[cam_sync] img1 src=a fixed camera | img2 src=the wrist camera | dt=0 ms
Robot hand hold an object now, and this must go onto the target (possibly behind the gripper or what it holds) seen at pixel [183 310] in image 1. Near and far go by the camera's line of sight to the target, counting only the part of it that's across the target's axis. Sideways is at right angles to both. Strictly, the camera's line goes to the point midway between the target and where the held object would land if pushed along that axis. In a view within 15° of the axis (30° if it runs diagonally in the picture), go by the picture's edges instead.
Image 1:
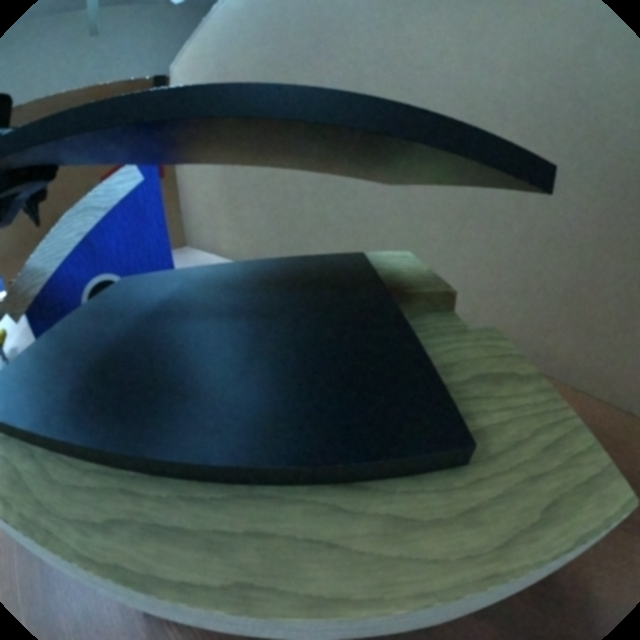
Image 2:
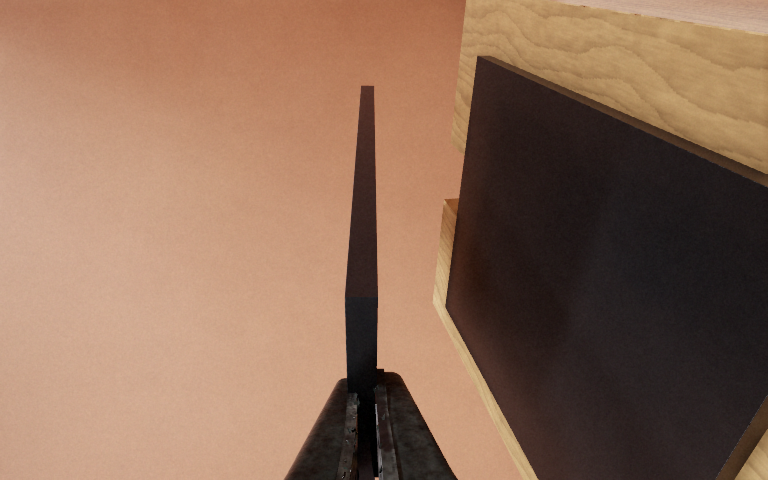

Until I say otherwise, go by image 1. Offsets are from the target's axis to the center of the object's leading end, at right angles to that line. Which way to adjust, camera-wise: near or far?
Near.
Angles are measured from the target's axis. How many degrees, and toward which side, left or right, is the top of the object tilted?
11 degrees, right
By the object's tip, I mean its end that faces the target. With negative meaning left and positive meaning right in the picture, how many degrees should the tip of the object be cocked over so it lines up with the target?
11°
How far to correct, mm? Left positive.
21.5 mm
